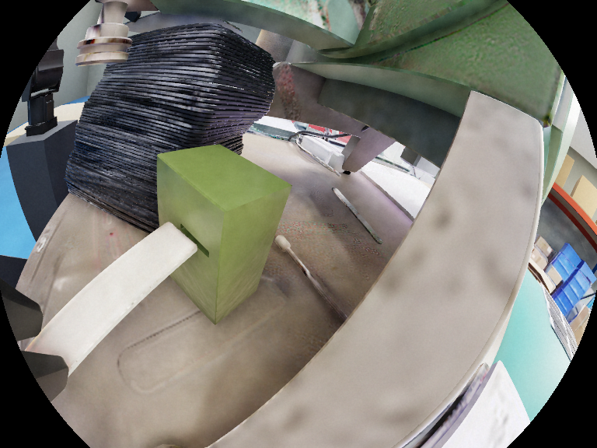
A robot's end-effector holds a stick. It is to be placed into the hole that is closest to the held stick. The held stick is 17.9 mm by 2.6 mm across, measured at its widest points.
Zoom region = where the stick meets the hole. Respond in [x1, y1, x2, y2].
[10, 150, 230, 370]
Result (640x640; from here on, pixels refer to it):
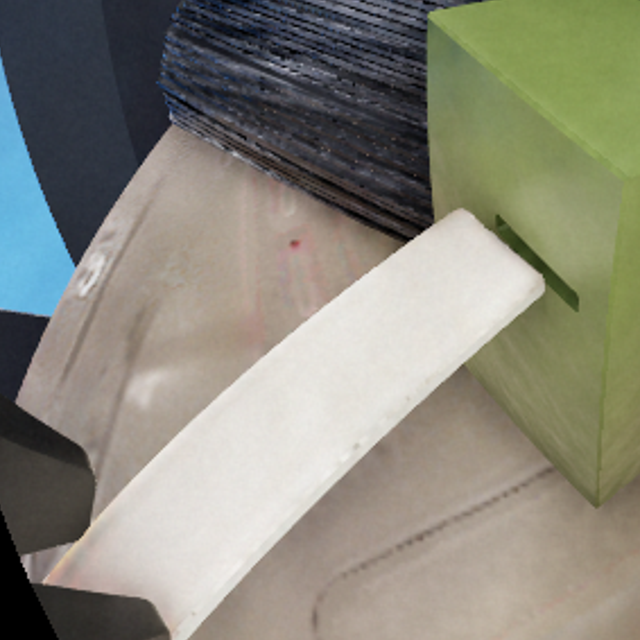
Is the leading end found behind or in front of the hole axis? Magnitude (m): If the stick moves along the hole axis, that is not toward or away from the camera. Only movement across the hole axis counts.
Behind, 0.0035 m
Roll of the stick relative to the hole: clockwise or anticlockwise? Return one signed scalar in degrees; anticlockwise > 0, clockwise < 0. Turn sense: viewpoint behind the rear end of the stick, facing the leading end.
-3
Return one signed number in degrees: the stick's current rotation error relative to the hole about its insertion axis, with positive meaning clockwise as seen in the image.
3
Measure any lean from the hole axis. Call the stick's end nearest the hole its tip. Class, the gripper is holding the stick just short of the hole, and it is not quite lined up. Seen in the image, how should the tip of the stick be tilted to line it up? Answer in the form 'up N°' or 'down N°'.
down 11°
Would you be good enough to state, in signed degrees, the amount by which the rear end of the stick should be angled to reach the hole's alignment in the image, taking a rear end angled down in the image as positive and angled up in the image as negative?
-11°
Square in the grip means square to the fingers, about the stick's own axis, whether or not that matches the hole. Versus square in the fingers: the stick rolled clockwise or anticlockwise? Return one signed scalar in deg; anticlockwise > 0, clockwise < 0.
-4
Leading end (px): (502, 245)
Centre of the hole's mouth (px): (534, 261)
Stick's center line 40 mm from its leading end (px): (266, 445)
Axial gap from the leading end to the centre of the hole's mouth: 0.0017 m
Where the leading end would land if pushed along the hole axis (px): (513, 240)
